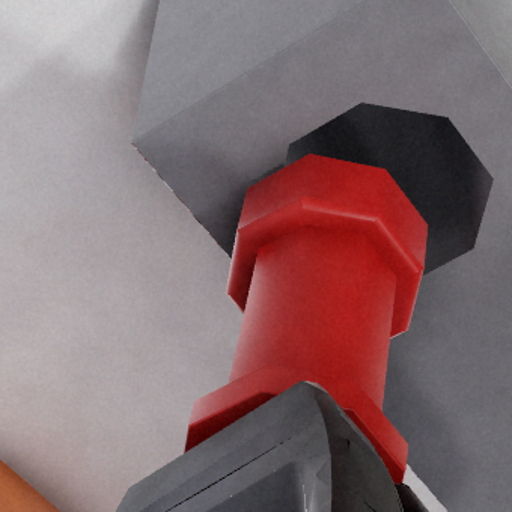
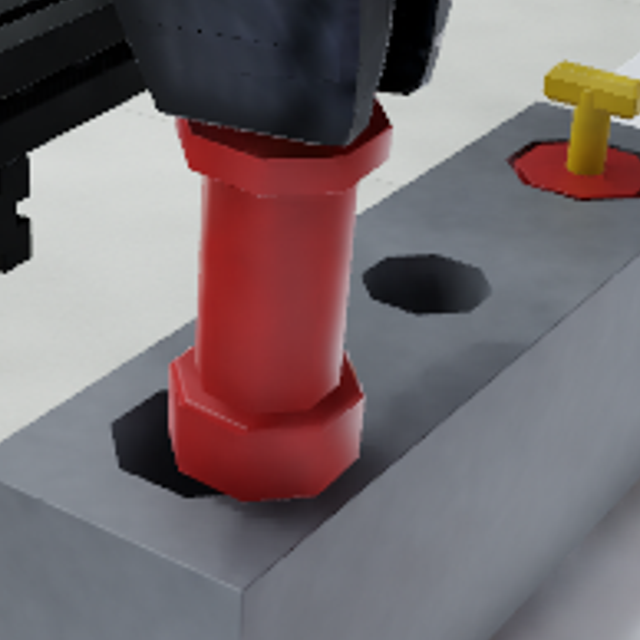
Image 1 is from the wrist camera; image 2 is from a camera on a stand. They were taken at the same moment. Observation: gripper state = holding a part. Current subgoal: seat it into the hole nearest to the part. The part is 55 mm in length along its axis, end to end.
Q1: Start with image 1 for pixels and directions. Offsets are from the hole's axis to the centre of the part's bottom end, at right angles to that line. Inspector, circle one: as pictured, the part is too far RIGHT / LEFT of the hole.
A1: Left
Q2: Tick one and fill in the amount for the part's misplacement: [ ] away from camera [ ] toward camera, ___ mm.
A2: Away from camera, 3.5 mm
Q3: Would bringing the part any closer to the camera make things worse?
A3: No
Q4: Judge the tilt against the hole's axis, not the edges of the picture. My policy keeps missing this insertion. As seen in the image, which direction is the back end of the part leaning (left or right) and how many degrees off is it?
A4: Left, 5 degrees
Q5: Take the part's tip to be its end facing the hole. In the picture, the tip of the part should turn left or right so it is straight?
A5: left
